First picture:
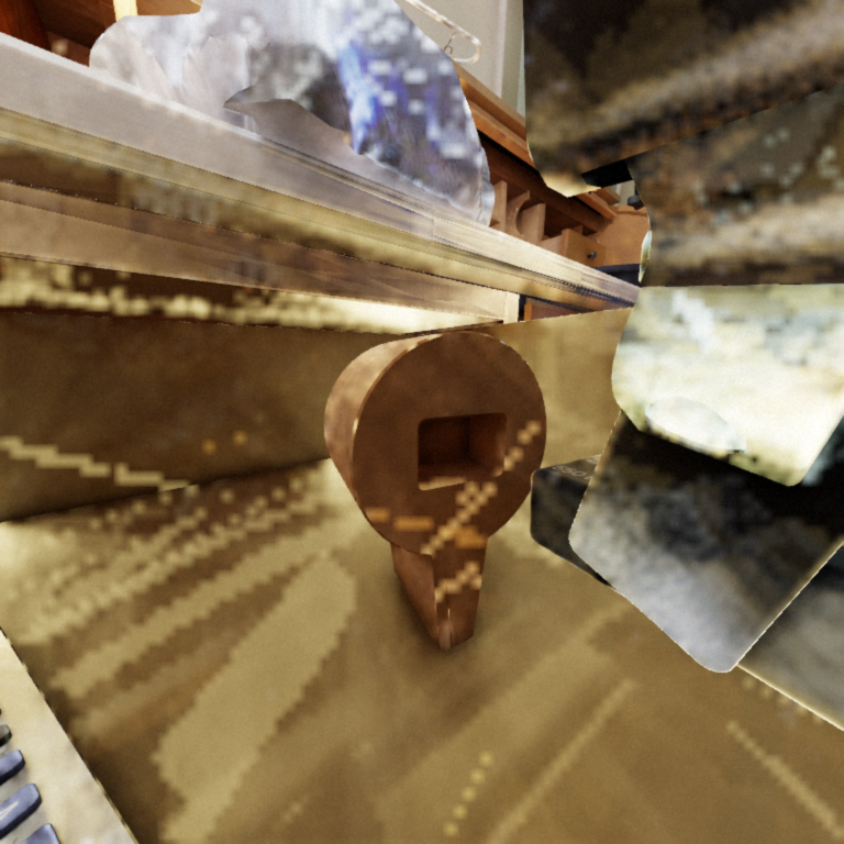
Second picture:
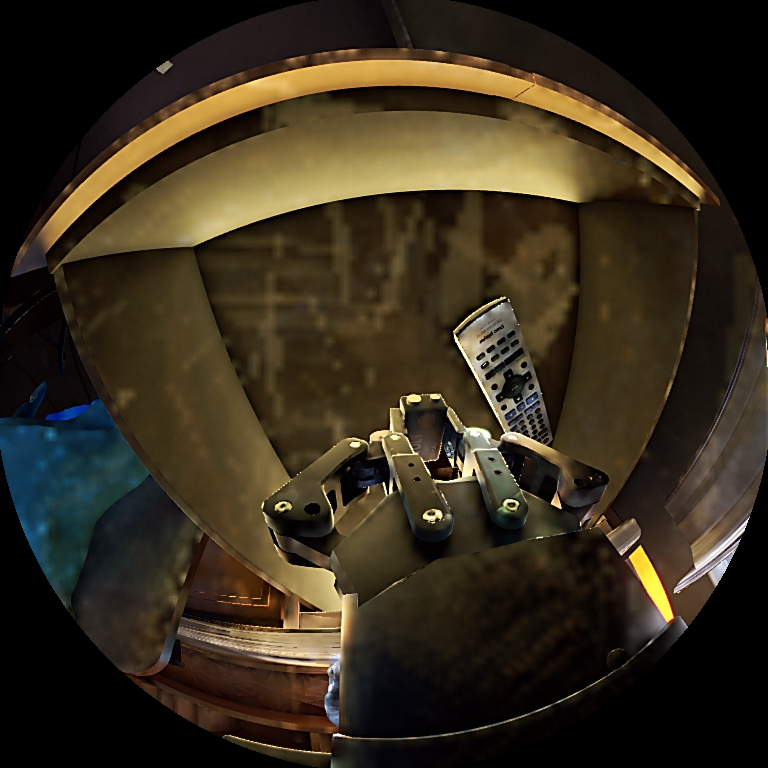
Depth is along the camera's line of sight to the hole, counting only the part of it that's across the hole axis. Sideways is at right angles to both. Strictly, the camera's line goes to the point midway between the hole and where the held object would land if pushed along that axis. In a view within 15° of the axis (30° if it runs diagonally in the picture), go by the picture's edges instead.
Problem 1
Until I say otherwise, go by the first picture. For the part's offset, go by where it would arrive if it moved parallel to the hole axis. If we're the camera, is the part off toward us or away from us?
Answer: away from us
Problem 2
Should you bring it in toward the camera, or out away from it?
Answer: In toward the camera
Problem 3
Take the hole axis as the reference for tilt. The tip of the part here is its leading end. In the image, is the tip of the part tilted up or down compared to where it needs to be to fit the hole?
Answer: down
